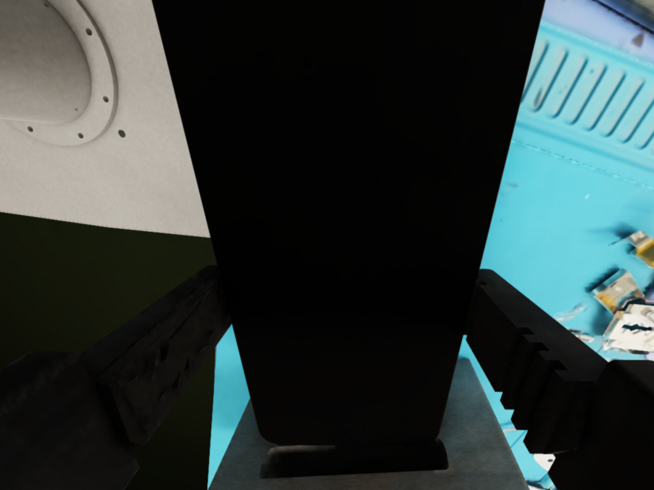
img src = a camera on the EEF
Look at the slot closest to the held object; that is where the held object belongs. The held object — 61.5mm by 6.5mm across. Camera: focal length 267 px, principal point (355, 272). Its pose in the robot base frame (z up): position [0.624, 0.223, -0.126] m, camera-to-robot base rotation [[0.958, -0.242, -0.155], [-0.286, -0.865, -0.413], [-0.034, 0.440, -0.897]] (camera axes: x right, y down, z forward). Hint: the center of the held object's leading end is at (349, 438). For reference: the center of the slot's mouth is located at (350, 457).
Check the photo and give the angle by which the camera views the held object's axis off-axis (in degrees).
31
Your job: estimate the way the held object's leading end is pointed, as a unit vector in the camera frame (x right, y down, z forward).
[-0.01, 0.89, 0.45]
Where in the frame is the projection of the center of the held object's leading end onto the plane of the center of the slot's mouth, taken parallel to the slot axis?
(351, 446)
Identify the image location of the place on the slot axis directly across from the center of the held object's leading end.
(348, 449)
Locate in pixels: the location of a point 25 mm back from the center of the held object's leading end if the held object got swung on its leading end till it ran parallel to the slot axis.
(334, 390)
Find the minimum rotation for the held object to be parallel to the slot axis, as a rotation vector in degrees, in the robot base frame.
[-1, 0, 10]
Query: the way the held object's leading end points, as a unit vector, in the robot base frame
[-0.30, -0.96, -0.01]
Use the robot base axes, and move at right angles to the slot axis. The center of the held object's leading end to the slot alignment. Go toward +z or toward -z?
+z
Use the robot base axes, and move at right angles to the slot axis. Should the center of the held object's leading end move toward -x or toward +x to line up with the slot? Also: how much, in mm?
0.0 mm
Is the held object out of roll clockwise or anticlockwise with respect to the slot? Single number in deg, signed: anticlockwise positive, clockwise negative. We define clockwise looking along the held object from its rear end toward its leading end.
2
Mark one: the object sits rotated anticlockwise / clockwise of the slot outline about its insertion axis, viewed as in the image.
anticlockwise
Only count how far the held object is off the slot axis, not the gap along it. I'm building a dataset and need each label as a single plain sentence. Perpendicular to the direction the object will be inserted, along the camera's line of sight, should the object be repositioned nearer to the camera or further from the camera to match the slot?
It should be repositioned nearer to the camera.
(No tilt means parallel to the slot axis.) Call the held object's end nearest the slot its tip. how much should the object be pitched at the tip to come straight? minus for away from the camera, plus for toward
+4°
